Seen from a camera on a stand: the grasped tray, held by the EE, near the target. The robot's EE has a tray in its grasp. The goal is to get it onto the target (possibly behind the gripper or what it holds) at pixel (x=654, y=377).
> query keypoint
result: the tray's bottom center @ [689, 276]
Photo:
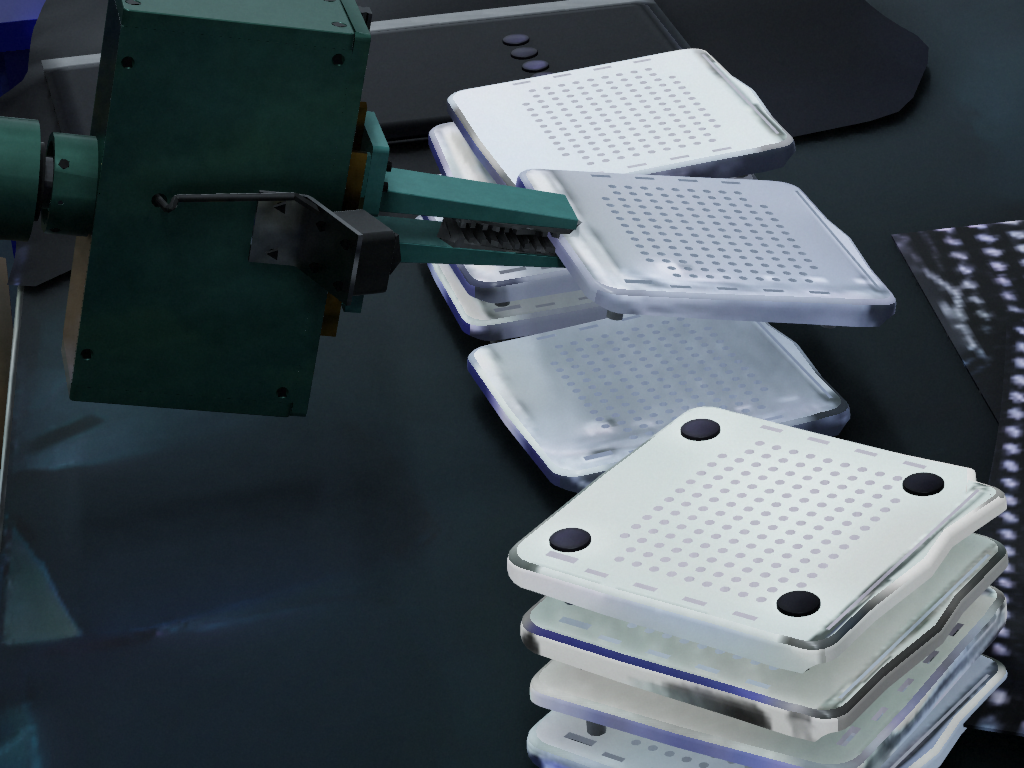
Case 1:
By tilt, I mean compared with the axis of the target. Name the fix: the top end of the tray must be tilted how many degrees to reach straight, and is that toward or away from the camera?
3 degrees toward the camera
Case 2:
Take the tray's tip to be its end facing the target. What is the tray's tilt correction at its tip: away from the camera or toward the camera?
The tip needs 3° away from the camera.
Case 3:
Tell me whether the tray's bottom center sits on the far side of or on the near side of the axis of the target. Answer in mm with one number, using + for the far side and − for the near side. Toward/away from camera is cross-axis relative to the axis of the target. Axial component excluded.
-5.9
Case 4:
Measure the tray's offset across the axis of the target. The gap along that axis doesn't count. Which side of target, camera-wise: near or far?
Near.
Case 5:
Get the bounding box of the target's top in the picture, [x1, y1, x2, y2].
[458, 285, 860, 479]
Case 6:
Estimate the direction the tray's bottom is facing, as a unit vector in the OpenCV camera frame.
[-0.16, 0.90, 0.41]
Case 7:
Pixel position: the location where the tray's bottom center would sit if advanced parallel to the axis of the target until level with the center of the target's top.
[695, 381]
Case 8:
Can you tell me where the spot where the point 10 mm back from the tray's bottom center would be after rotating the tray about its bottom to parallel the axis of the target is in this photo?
[687, 252]
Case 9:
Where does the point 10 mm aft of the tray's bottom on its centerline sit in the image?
[693, 251]
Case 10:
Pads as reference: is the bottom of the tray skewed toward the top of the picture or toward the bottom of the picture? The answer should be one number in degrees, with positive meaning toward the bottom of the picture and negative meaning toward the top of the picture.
89
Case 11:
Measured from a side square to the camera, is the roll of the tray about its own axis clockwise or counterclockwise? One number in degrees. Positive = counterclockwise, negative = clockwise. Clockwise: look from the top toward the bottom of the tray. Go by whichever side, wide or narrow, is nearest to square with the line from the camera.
21
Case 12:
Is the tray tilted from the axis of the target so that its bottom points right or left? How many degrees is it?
13 degrees left
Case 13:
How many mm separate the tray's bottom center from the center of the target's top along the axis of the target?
45.0 mm
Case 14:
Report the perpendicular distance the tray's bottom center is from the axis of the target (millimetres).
16.8
